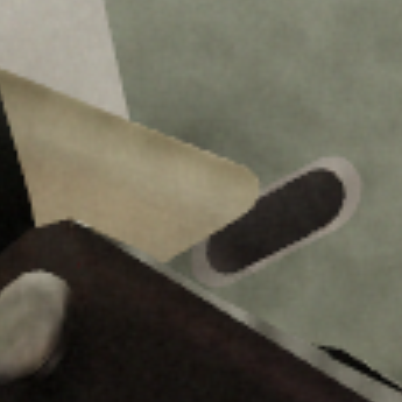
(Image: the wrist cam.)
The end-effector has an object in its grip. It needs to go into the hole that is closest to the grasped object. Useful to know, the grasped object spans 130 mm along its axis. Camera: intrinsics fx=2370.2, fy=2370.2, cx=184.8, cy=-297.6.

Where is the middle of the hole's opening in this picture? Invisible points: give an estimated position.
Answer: (274, 221)
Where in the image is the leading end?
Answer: (202, 219)
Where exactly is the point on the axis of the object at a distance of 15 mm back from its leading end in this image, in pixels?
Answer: (96, 181)
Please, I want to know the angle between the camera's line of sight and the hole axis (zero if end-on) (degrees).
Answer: 38
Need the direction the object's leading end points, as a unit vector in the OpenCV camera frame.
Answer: [0.59, 0.37, 0.71]
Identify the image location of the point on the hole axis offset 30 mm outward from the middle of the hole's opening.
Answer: (88, 93)
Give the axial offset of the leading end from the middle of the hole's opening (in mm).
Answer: 9.6
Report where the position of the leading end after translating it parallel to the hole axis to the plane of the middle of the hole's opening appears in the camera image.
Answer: (258, 256)
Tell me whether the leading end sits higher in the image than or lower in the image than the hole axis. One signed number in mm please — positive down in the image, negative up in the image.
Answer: 3.4
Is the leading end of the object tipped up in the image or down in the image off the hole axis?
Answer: up
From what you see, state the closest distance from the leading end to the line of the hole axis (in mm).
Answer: 3.5
